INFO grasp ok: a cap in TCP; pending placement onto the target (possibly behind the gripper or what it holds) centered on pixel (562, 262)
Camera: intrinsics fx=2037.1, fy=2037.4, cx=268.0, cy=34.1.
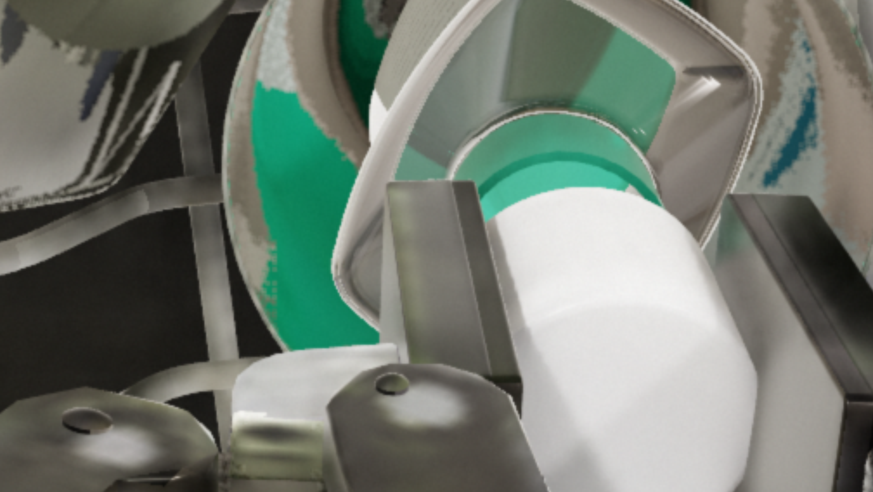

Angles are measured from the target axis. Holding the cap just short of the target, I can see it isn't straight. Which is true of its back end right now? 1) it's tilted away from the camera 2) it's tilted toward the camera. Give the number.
1
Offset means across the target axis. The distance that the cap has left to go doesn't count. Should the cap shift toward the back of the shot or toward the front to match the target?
Toward the front
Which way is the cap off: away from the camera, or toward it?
away
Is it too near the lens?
No
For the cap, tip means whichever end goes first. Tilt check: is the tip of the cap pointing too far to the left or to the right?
left
